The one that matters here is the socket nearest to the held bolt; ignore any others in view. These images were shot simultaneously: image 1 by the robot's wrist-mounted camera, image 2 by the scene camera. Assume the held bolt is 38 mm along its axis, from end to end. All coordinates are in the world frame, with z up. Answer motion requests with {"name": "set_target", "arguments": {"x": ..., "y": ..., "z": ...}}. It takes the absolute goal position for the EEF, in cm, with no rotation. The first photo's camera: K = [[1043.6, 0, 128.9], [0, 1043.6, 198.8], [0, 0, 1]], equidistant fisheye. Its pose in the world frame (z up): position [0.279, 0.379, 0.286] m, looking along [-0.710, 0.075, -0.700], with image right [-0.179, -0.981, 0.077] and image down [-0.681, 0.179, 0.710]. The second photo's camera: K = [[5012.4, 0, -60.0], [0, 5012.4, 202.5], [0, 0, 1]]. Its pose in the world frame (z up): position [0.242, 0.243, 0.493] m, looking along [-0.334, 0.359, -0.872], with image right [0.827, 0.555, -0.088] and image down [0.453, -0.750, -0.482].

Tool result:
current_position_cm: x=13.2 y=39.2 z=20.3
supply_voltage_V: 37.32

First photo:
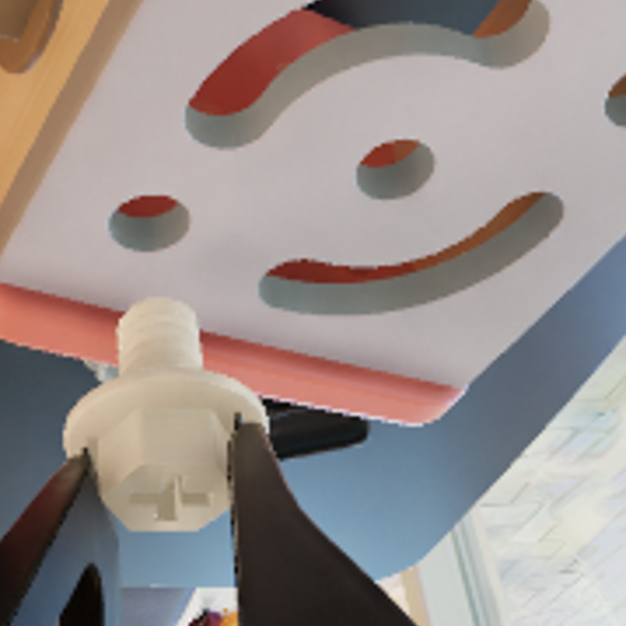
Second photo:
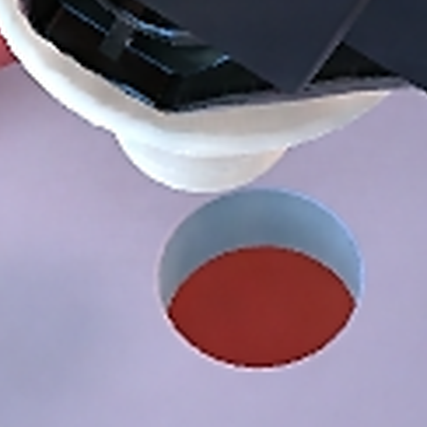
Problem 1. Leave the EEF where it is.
{"name": "set_target", "arguments": {"x": 13.2, "y": 39.2, "z": 20.3}}
